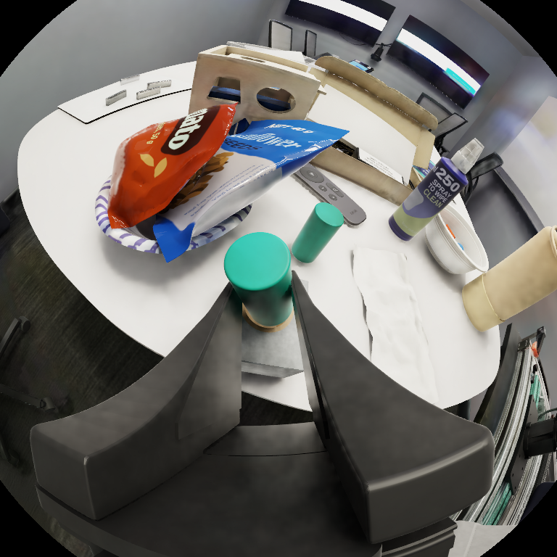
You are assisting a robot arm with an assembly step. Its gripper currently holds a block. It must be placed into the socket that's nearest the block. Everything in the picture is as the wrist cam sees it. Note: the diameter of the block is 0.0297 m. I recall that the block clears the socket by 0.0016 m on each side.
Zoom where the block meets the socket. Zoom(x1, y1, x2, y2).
zoom(200, 190, 380, 370)
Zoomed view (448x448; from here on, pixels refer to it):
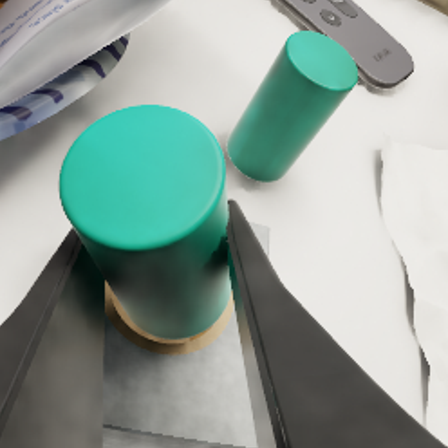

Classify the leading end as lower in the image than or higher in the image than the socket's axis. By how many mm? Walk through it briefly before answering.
Leading end at (175, 286), socket at (168, 287)
Gap along the axis ≈ 7.7 mm
Pushed straight in, it lands at (167, 296)
Its miss has a component of 9.4 px down in the image
Scale that way ≈ 3.31 px/mm
Offset = 9.4 / 3.31 = 2.8 mm
So: lower, 2.8 mm

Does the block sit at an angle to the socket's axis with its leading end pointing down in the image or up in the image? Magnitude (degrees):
up, 5 deg

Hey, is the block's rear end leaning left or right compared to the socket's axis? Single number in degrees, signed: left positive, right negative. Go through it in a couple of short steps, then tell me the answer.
Leading end at (175, 286)
50 mm back along its center line: (146, 197)
If it were straight, that would be at (248, 185)
The difference has a component of 96.7 px left
At about 5.08 px/mm, that's 96.7 / 5.08 = 19.0 mm
Its rear end leans asin(19.0 / 50) = 22° that way, so its leading end points right
So: 22
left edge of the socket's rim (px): (109, 279)
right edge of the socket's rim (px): (224, 294)
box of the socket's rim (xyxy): [109, 235, 223, 343]
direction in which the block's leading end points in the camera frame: [0.08, 0.43, 0.90]
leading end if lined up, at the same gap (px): (175, 276)
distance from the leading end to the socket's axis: 2.8 mm
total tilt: 23 deg
